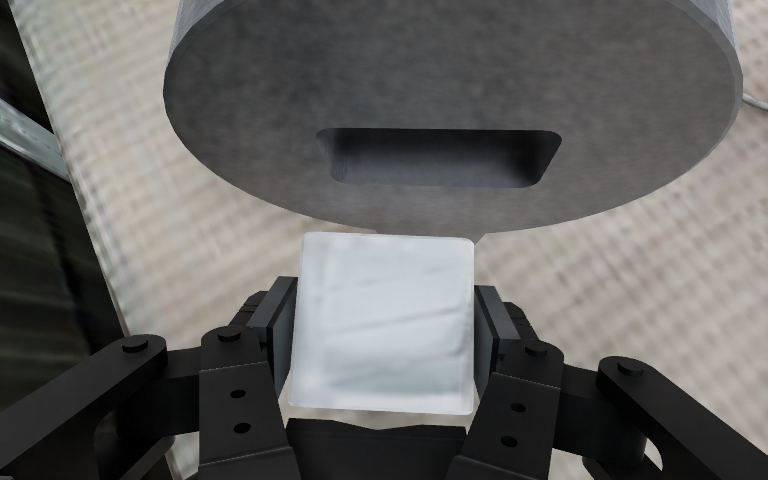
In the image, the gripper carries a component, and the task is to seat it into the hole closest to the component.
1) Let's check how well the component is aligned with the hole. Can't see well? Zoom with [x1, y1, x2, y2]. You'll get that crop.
[230, 40, 660, 470]
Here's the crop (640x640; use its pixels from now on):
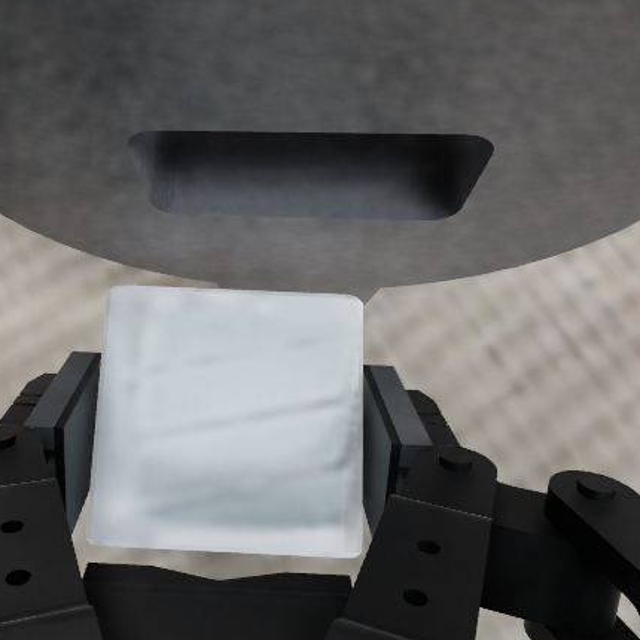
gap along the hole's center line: 11.9 mm
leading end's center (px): (234, 303)
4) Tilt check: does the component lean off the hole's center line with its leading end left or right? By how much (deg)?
0°
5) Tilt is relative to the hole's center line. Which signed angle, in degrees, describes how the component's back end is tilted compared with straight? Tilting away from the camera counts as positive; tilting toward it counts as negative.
+3°
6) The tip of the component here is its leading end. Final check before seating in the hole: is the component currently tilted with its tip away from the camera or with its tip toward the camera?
It is tilted with its tip 3° toward the camera.
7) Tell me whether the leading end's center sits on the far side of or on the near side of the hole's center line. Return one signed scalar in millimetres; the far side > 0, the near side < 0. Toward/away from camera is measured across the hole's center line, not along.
36.4
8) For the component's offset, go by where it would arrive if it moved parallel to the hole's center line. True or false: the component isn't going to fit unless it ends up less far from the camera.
True
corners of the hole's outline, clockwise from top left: (119, 129), (503, 135), (454, 221), (155, 214)
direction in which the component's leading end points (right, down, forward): [0.05, -0.97, 0.23]
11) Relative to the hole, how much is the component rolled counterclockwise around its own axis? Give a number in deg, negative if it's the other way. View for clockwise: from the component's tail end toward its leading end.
-4
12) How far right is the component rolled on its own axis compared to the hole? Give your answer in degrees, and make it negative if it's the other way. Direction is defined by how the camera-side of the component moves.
4
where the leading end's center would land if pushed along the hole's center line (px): (237, 251)
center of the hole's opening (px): (304, 180)
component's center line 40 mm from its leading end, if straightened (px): (224, 495)
